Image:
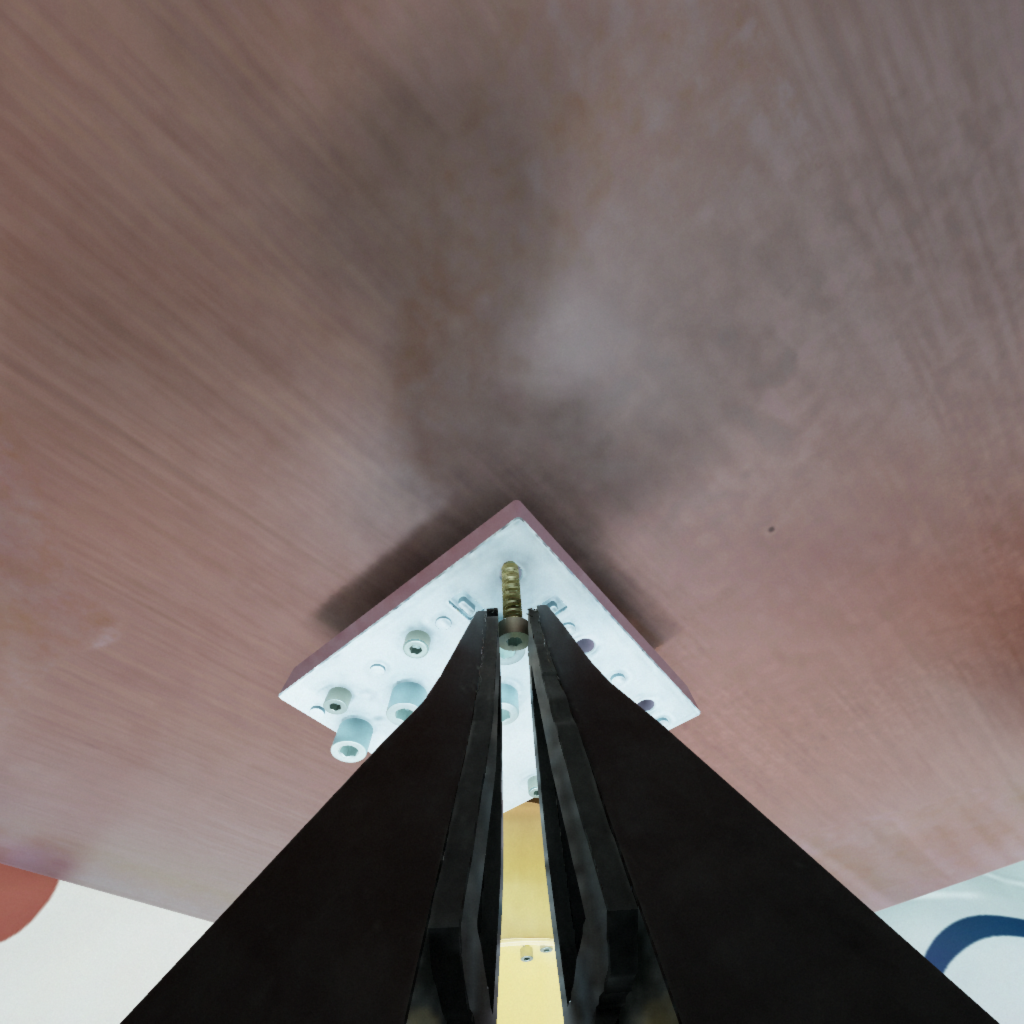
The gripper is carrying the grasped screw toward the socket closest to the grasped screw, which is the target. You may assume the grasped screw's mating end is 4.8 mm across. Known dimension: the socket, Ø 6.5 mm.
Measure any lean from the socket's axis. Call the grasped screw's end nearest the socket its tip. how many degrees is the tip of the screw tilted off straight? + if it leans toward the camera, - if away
+13°

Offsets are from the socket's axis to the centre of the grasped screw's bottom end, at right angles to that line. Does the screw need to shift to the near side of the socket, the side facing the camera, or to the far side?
far

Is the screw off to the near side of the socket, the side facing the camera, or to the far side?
near

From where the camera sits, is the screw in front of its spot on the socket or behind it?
in front
